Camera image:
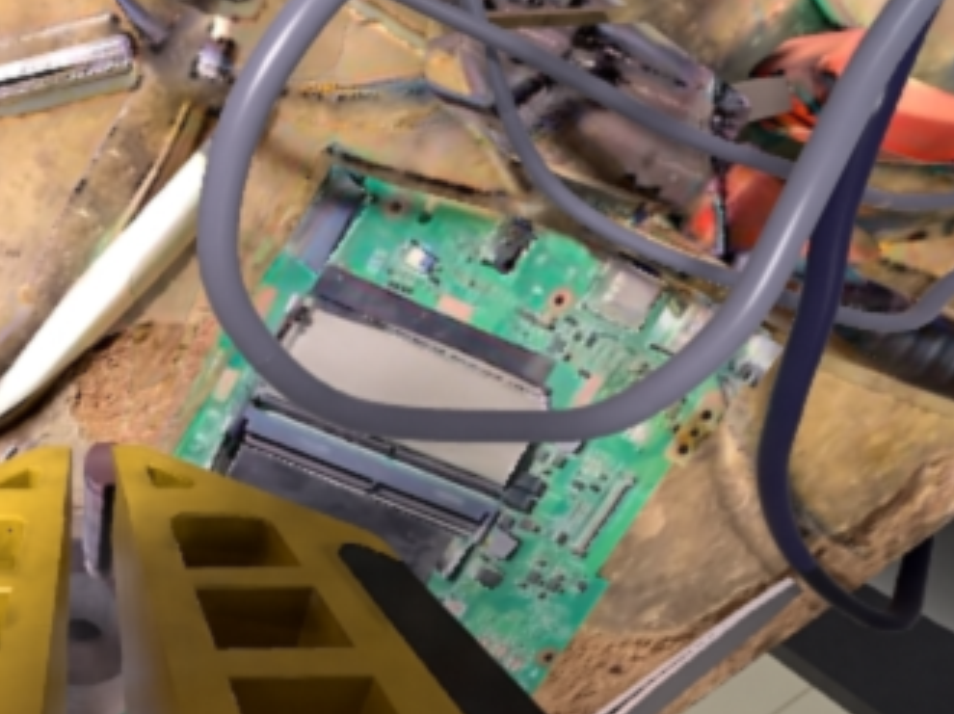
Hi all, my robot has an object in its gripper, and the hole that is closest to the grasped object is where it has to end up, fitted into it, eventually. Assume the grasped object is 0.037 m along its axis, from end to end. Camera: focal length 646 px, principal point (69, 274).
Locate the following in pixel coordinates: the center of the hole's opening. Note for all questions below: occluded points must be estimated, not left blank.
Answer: (80, 606)
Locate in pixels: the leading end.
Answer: (102, 577)
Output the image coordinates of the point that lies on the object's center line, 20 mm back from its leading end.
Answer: (105, 521)
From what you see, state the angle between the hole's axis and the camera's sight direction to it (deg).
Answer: 21 degrees
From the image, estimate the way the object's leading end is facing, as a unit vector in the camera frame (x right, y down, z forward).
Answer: [0.01, 0.74, 0.67]
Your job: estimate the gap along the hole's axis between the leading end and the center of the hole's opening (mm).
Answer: 7 mm
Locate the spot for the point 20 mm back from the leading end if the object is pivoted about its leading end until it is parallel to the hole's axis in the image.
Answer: (108, 521)
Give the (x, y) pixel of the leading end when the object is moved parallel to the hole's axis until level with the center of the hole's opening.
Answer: (100, 593)
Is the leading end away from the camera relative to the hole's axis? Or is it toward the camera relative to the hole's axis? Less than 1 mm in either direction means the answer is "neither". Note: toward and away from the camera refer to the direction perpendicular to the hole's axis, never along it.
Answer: Away
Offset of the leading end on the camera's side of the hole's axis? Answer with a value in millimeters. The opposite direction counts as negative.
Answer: -3
